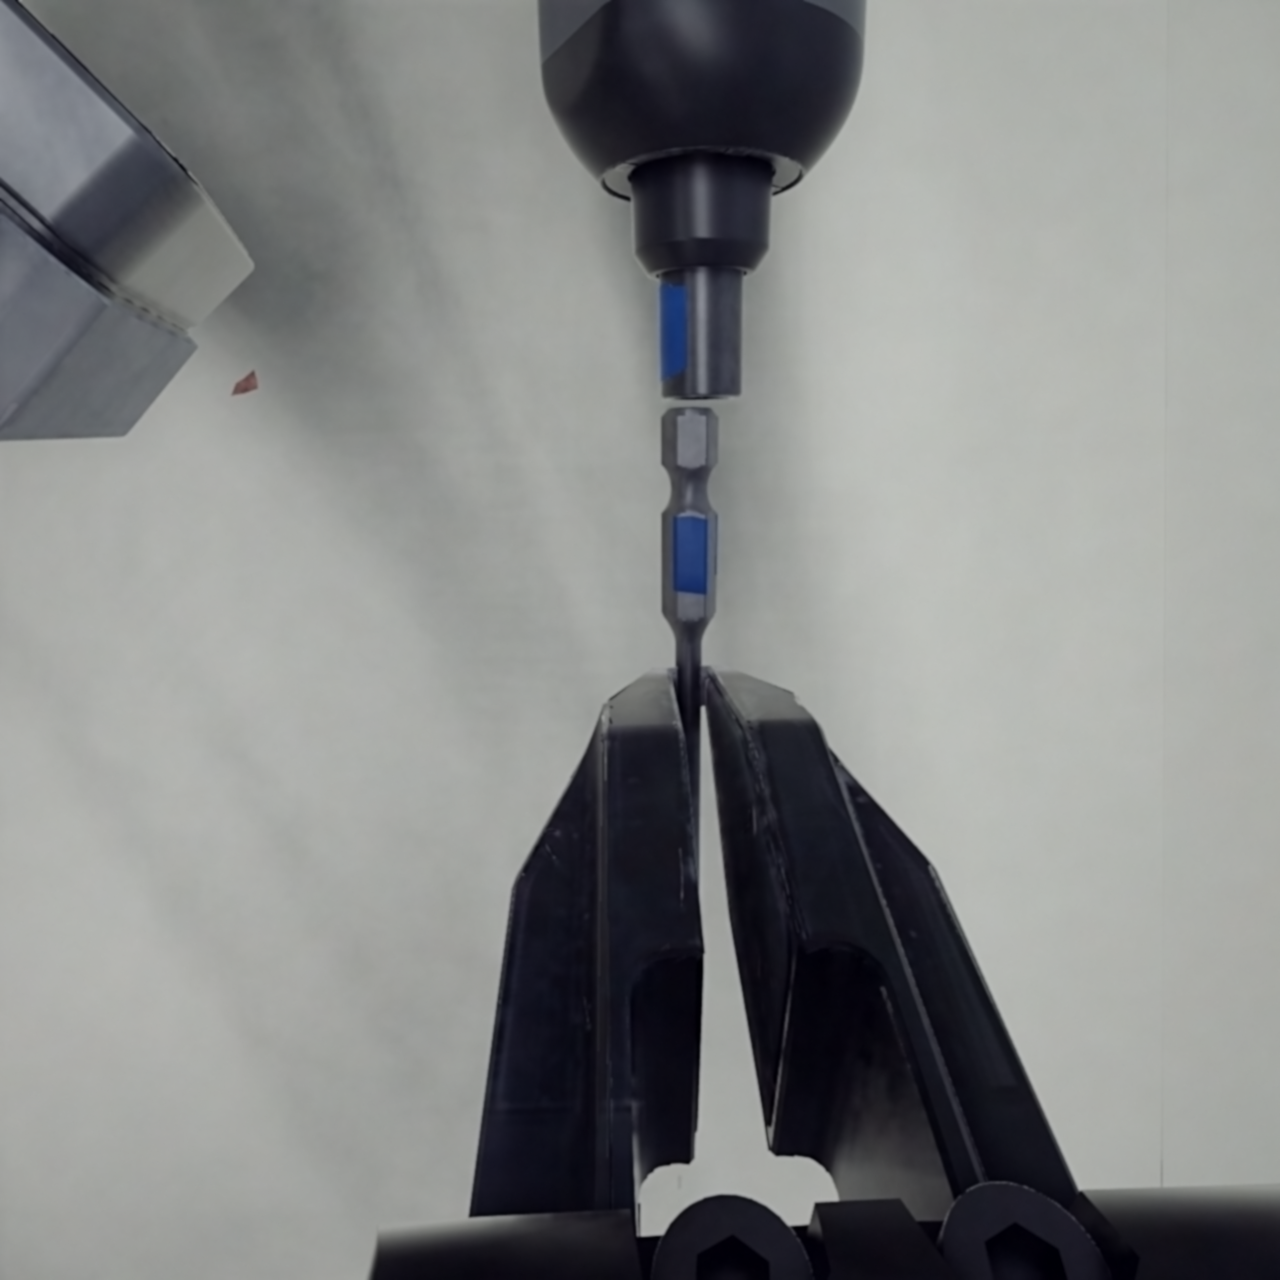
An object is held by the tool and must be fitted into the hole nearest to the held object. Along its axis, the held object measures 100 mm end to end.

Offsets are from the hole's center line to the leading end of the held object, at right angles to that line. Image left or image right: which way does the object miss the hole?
Image left
